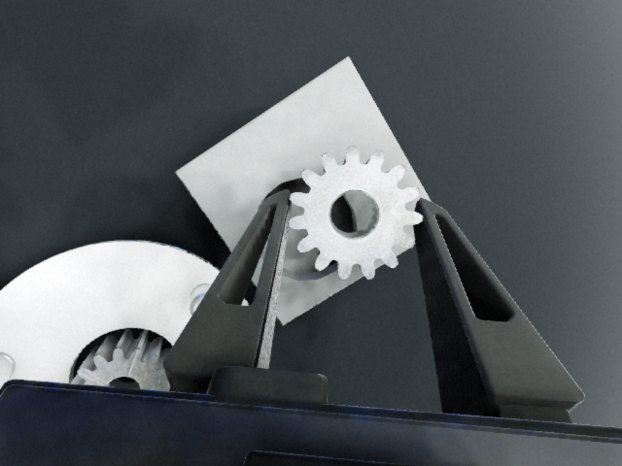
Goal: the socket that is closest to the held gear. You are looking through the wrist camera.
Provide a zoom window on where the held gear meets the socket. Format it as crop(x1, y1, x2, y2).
crop(160, 20, 520, 380)
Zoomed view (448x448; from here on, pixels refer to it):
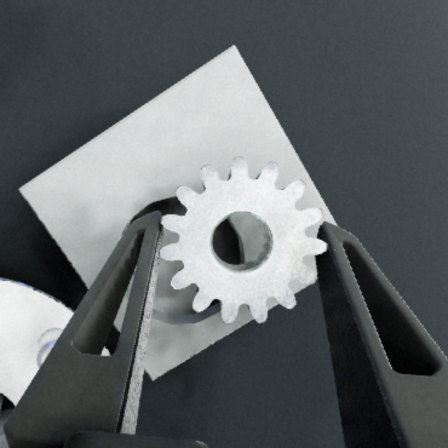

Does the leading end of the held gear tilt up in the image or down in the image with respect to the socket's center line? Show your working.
Leading end at (236, 240)
20 mm back along its center line: (240, 241)
If it were straight, that would be at (246, 249)
The difference has a component of 8.1 px up in the image
At about 3.79 px/mm, that's 8.1 / 3.79 = 2.1 mm
Its back end leans asin(2.1 / 20) = 6° that way, so its leading end points down in the image
Answer: Down

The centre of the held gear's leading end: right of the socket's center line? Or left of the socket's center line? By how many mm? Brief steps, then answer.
Leading end at (236, 240), socket at (180, 262)
Gap along the axis ≈ 16.8 mm
Pushed straight in, it lands at (229, 235)
Its miss has a component of 48.9 px right
Scale that way ≈ 2.86 px/mm
Offset = 48.9 / 2.86 = 17.1 mm
Answer: Right, 17.1 mm

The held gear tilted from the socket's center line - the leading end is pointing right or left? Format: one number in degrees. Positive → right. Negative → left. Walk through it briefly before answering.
Leading end at (236, 240)
20 mm back along its center line: (240, 241)
If it were straight, that would be at (246, 249)
The difference has a component of 6.0 px left
At about 3.8 px/mm, that's 6.0 / 3.8 = 1.6 mm
Its back end leans asin(1.6 / 20) = 5° that way, so its leading end points right
Answer: 5

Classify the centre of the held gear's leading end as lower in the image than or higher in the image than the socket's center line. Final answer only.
Higher

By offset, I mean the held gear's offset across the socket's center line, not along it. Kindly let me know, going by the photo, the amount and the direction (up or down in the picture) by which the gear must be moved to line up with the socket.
Down, 9.4 mm
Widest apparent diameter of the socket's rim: 130 px
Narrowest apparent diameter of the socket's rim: 127 px
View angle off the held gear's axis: 3°
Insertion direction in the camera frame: [-0.02, -0.17, 0.98]
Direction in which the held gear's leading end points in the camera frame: [0.06, -0.07, 1.00]
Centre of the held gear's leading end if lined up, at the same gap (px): (180, 271)
